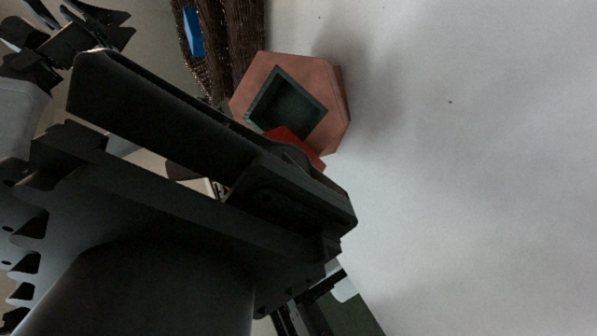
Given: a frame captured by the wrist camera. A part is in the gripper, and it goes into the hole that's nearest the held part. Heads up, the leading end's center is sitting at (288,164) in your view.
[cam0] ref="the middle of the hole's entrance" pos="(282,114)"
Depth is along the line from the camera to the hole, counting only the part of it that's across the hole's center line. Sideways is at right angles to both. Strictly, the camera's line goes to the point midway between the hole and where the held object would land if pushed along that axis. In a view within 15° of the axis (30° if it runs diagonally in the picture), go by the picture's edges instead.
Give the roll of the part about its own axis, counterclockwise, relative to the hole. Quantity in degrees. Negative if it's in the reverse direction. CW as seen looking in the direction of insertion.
-1
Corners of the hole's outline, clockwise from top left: (277,72), (321,111), (287,152), (248,117)
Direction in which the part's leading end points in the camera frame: [0.30, -0.31, 0.90]
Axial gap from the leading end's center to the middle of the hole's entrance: 15 mm
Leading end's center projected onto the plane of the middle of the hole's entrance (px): (293,159)
